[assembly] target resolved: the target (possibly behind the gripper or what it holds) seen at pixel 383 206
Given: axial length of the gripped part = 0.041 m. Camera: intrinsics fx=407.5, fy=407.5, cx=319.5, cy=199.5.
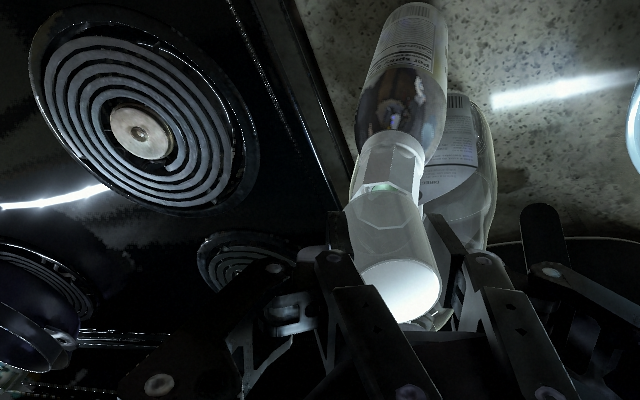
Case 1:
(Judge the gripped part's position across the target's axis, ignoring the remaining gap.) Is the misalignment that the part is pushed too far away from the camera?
Yes
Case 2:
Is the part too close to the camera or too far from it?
Too far
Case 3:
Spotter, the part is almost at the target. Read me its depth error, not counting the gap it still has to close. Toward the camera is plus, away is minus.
-1.7 mm
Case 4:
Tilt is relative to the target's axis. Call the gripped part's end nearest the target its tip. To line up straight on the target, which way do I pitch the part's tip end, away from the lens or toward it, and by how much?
Toward the lens, 10°
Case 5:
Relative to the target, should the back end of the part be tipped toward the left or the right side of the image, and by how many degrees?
Toward the left side, 14 degrees
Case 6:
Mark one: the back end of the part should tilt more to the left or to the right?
left
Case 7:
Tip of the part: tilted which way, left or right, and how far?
14° to the left
